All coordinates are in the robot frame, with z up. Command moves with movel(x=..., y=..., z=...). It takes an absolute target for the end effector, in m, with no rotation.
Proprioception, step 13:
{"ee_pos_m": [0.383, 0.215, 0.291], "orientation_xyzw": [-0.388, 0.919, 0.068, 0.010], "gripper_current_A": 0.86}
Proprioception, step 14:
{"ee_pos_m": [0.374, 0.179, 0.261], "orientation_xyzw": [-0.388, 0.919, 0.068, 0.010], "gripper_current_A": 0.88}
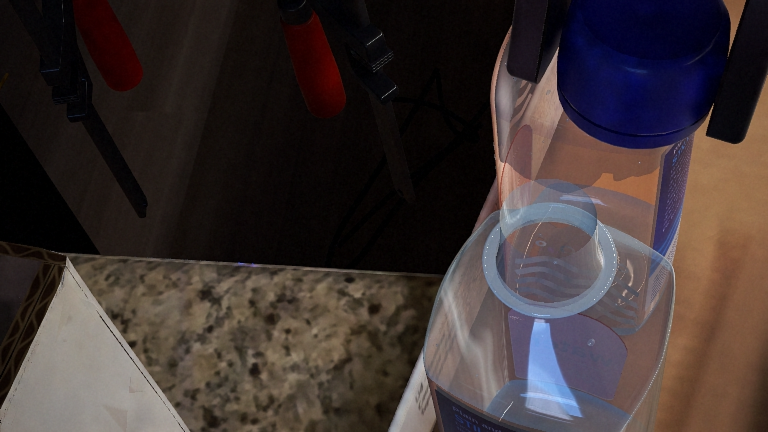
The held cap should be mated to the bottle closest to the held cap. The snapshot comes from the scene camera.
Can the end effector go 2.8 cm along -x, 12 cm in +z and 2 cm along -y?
movel(x=0.346, y=0.159, z=0.381)
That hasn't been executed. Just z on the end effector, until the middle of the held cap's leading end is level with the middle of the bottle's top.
movel(x=0.374, y=0.179, z=0.215)
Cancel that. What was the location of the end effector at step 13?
[0.383, 0.215, 0.291]
